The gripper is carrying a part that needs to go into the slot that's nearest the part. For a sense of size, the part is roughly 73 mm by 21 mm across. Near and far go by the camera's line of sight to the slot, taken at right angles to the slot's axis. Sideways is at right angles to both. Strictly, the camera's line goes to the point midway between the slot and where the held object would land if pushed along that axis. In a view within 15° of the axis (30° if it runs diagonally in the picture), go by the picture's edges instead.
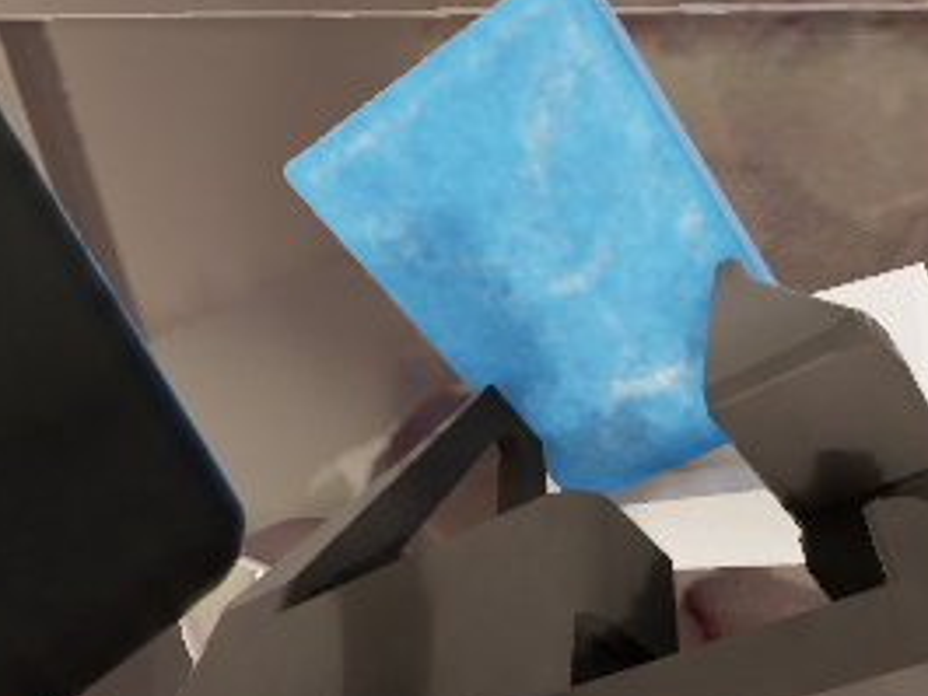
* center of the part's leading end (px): (696, 434)
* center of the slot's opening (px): (693, 431)
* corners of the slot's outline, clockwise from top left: (596, 418), (840, 366), (833, 451), (567, 488)
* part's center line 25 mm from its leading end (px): (644, 364)
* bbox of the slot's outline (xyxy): [567, 366, 840, 488]
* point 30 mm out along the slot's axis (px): (631, 354)
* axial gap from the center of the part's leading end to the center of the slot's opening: 0.8 mm
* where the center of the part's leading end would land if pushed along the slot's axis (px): (697, 435)
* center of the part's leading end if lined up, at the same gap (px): (692, 429)

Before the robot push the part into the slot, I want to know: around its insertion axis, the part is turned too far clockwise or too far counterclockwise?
Too far counterclockwise

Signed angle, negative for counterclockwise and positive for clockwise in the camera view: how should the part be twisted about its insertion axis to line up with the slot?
17.7°

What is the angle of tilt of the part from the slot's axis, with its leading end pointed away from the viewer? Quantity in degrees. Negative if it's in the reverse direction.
-4.5

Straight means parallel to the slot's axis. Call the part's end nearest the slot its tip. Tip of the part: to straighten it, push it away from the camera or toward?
Away

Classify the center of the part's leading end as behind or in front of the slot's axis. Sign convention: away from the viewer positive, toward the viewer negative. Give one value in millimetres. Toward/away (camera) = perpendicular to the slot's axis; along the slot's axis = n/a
-2.3
